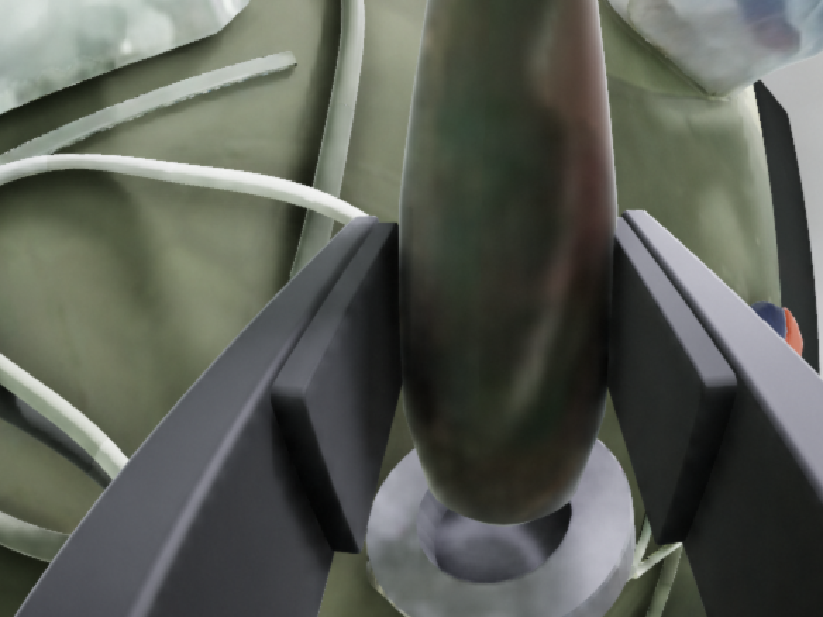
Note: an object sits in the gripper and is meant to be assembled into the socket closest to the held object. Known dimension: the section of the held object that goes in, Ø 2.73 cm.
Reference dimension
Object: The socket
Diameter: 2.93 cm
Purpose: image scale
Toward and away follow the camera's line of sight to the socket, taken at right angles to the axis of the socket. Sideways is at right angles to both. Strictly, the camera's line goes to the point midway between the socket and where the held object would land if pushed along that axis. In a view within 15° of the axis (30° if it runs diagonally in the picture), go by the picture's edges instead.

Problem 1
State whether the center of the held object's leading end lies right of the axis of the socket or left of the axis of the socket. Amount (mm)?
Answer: Right, 2.2 mm

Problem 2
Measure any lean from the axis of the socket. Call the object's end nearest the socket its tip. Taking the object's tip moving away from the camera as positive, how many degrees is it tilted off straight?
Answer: -13°

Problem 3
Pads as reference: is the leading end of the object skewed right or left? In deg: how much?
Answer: Left, 2°

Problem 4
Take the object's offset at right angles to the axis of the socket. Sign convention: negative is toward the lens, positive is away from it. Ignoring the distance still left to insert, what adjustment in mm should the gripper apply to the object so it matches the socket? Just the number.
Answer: 1.3

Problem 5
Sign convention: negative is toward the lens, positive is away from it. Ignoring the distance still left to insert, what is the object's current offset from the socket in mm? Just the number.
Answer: -1.3
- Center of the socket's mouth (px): (491, 511)
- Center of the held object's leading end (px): (502, 505)
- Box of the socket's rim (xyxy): [416, 450, 571, 583]
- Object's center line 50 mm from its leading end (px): (508, 224)
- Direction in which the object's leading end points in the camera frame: [-0.03, 0.99, 0.14]
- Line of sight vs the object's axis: 50°
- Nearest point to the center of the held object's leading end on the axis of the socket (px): (488, 505)
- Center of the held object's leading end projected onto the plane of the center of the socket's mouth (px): (505, 511)
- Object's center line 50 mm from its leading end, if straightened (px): (401, 275)
